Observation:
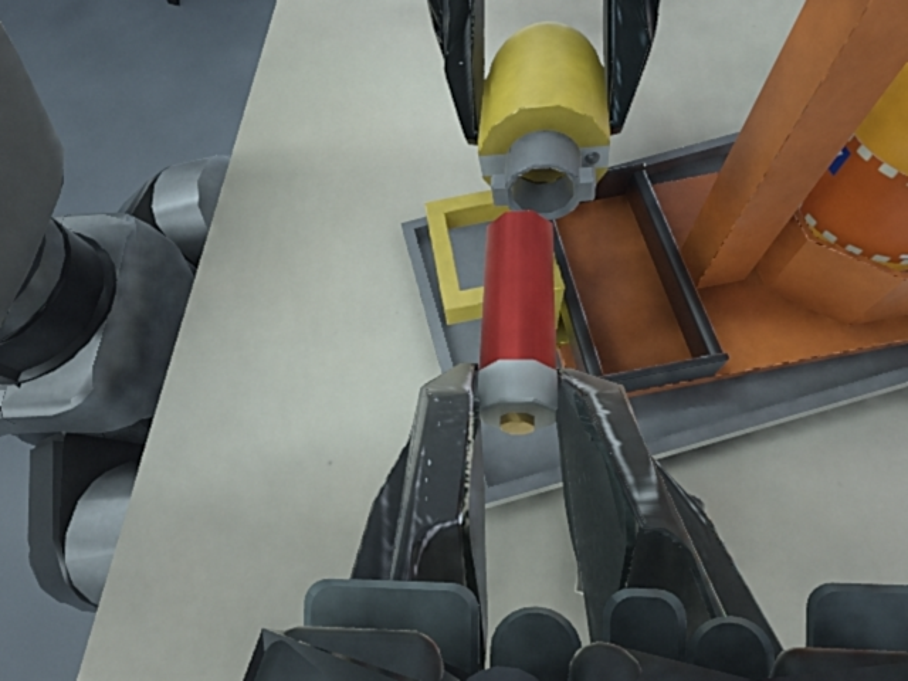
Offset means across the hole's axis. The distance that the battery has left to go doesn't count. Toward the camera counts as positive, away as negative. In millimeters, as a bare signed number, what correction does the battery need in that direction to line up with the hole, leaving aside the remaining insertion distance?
-10
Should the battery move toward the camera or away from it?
away
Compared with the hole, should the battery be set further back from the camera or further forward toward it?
Further back
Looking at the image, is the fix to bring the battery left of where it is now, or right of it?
The fix is to bring it right.
